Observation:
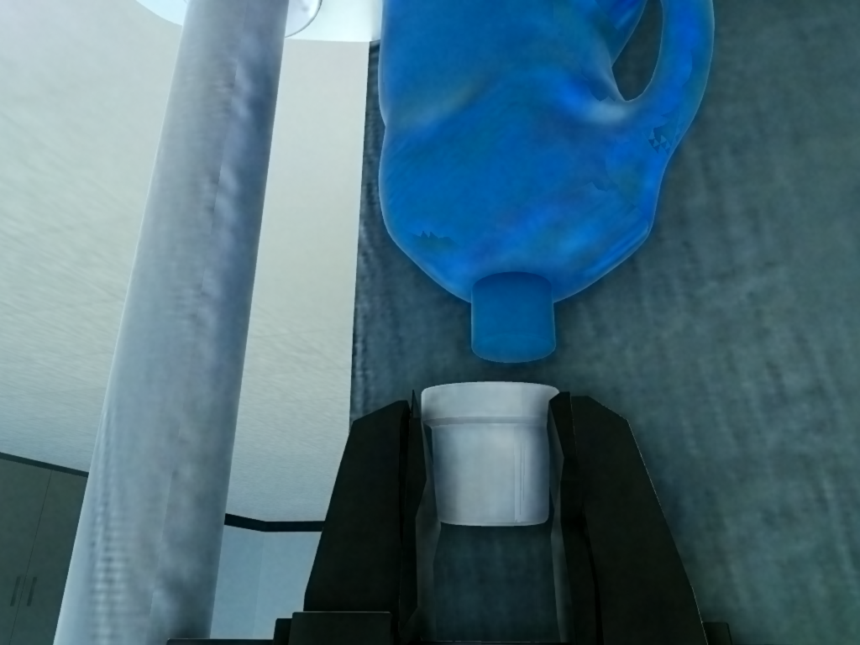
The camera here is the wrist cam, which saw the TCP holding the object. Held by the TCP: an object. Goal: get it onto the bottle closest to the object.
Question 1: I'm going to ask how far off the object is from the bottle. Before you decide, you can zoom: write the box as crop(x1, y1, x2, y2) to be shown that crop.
crop(320, 300, 590, 570)
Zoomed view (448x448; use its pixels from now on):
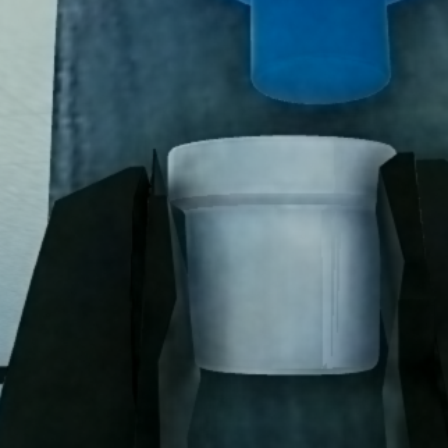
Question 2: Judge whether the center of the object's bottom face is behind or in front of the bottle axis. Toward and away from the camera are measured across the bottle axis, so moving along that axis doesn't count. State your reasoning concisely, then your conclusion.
Leading end at (281,150), bottle at (320,82)
Gap along the axis ≈ 6.8 mm
Pushed straight on, it lands at (280,93)
Its miss has a component of 10.4 px away from the viewer
Scale that way ≈ 3.02 px/mm
Offset = 10.4 / 3.02 = 3.4 mm
=> behind
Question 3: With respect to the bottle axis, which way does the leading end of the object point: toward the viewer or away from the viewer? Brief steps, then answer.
If it were straight, the object would be seen about 73° from end-on
It's seen about 83° from end-on
Its rear end leans 83 - 73 = 10° away from the viewer, so its leading end points toward the viewer
=> toward
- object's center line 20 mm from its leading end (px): (284,333)
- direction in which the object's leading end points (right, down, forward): [0.00, -0.97, 0.23]
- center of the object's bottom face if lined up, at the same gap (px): (322,140)
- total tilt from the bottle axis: 10 degrees
